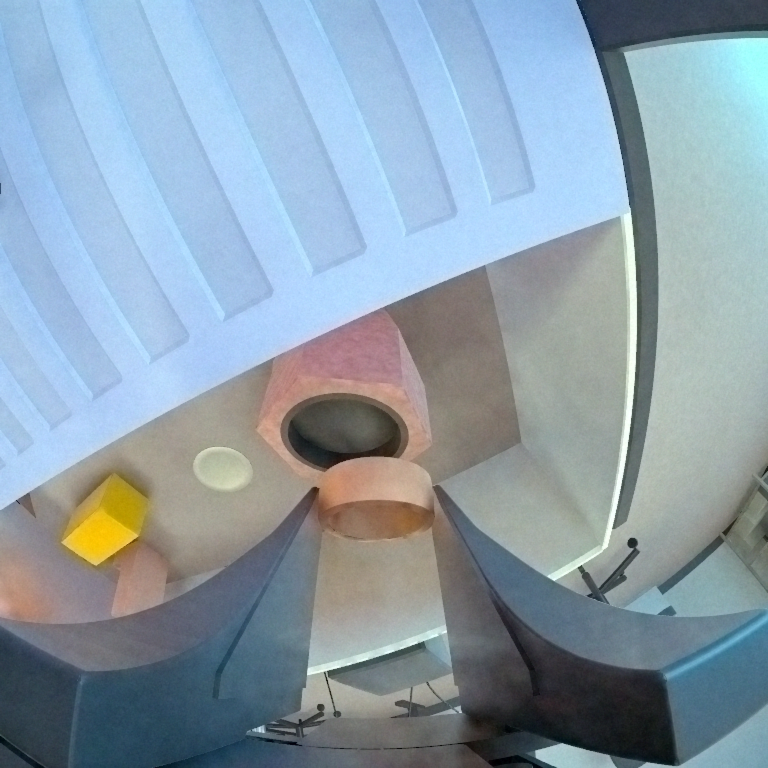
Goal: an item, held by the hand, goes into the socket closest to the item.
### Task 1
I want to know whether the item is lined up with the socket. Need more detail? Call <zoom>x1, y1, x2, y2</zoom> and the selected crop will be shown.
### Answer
<zoom>250, 330, 540, 620</zoom>
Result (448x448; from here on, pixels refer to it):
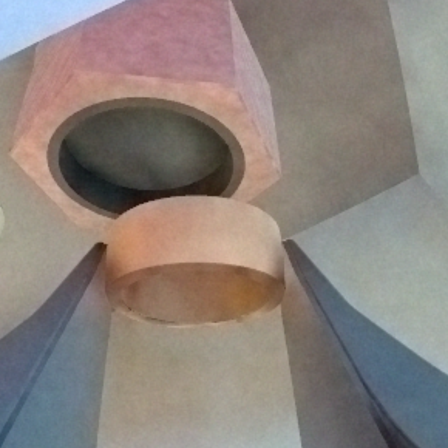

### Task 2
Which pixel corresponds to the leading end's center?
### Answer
(194, 239)

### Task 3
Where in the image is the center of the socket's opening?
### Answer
(145, 169)

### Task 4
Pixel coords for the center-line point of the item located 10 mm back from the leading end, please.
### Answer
(195, 277)

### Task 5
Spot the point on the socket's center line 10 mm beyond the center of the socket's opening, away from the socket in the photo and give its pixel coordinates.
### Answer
(143, 202)

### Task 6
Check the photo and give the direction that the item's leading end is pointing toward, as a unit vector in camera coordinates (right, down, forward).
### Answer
[-0.02, -0.73, 0.68]

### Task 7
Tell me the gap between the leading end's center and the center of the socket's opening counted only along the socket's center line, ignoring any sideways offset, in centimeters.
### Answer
1.30

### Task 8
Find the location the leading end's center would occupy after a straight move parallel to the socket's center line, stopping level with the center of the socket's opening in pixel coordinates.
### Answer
(194, 195)

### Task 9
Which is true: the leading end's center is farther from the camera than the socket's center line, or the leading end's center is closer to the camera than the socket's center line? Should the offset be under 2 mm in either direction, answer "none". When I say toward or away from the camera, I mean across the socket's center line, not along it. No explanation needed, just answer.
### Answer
farther

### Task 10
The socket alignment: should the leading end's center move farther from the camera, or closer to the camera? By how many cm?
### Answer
1.01 cm closer

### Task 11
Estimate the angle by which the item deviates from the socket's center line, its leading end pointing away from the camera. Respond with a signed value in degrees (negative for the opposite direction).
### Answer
-5

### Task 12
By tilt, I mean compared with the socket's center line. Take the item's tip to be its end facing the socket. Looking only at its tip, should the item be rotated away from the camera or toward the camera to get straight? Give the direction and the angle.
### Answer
Away from the camera, 5°

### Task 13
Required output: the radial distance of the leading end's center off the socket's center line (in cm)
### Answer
1.58
